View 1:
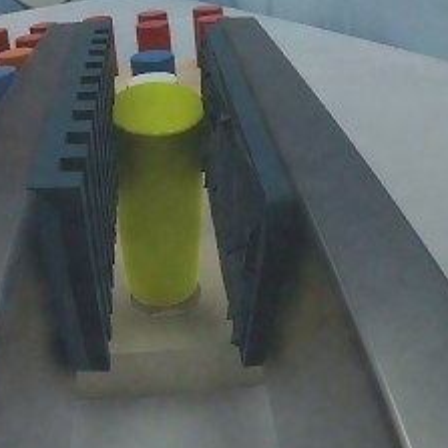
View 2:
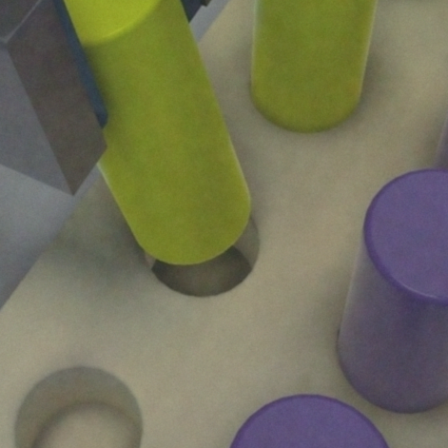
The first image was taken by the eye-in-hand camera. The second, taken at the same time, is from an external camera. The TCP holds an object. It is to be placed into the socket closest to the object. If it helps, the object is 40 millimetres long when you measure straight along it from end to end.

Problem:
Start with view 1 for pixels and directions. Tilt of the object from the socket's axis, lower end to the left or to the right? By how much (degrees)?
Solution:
3° left
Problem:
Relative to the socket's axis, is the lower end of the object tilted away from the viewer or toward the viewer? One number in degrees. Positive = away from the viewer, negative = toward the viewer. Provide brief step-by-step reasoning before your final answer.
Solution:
If it were straight, the object would be seen about 50° from end-on
It's seen about 38° from end-on
Its rear end leans 50 - 38 = 12° toward the viewer, so its lower end points away from the viewer
Final answer: 12
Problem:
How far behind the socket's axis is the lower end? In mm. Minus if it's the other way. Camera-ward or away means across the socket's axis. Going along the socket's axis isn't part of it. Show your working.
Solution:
View 1: lower end at [161, 277], socket at [165, 292]
View 2: lower end at [191, 212], socket at [201, 241]
Let g be the gap along the axis, d the offset away from view 1's camera, and s the offset to the right in view 1
s ≈ -0.4 mm
In view 1 it looks 3.0 mm out along the axis: 0.74 g + 0.67 d = 3.0
In view 2 it looks -1.1 mm across the axis (right is positive): 0.88 d - 0.48 s = -1.1
Solving: g = 5.4 mm, d = -1.5 mm
Final answer: -1.5
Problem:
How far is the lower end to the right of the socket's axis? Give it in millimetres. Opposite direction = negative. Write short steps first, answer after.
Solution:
Lower end at [161, 277], socket at [165, 292]
Gap along the axis ≈ 5.4 mm
Pushed straight in, it lands at [164, 297]
Its miss has a component of 2.1 px to the left
Scale that way ≈ 4.96 px/mm
Offset = 2.1 / 4.96 = 0.4 mm
Final answer: -0.4
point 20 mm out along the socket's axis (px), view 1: [155, 212]
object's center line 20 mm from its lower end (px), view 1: [159, 205]
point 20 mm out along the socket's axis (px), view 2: [200, 154]
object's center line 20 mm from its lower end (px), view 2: [147, 112]
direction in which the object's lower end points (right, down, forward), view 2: [0.24, 0.61, 0.76]
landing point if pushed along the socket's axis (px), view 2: [192, 233]
